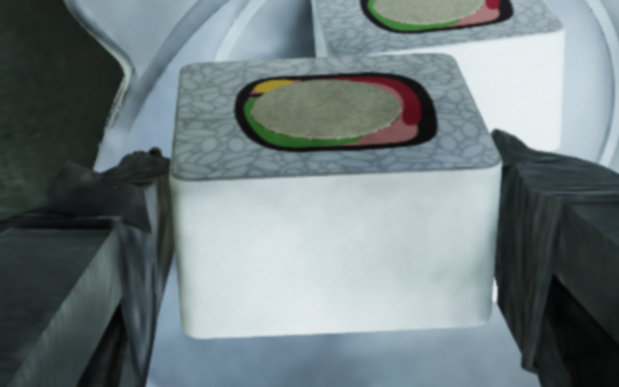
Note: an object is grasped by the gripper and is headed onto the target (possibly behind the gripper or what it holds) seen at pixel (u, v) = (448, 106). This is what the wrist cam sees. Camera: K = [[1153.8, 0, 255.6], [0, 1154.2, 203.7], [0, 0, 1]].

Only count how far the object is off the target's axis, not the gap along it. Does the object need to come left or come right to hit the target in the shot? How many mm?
Right, 22.2 mm

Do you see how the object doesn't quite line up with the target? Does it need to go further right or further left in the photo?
It needs to go further right.

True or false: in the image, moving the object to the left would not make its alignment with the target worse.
False

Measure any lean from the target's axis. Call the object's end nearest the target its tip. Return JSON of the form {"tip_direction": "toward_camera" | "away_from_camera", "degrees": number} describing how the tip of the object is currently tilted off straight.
{"tip_direction": "away_from_camera", "degrees": 4}

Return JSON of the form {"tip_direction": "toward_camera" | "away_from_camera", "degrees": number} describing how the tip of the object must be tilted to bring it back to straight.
{"tip_direction": "toward_camera", "degrees": 4}
